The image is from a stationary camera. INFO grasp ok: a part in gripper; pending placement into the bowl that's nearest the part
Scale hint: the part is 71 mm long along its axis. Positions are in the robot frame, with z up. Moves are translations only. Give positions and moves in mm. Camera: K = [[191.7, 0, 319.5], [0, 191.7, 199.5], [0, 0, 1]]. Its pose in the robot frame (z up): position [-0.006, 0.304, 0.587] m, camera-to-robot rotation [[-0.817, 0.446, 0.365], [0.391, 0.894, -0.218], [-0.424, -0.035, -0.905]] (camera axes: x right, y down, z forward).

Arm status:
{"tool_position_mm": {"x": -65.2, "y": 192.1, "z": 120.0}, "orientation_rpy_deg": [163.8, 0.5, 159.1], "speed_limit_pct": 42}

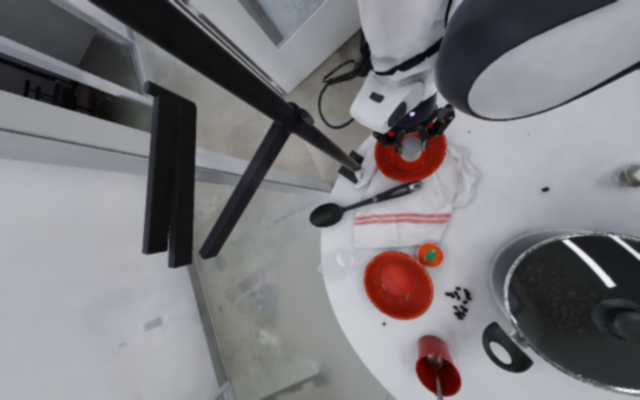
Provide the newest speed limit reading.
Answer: 42%
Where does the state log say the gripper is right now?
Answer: {"x": -65.2, "y": 192.1, "z": 120.0}
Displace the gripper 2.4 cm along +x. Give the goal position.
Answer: {"x": -41.2, "y": 192.1, "z": 120.0}
